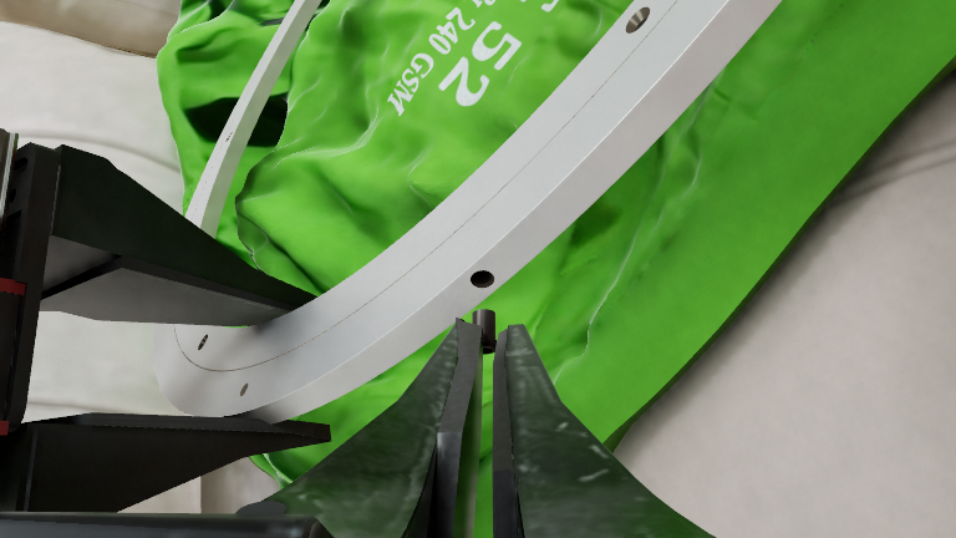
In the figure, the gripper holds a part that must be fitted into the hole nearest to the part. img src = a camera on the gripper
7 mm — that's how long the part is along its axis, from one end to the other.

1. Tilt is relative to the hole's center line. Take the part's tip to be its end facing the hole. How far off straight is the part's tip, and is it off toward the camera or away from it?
22°, toward the camera
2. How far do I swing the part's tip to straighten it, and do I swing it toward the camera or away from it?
22°, away from the camera
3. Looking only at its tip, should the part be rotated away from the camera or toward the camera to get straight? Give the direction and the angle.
Away from the camera, 22°
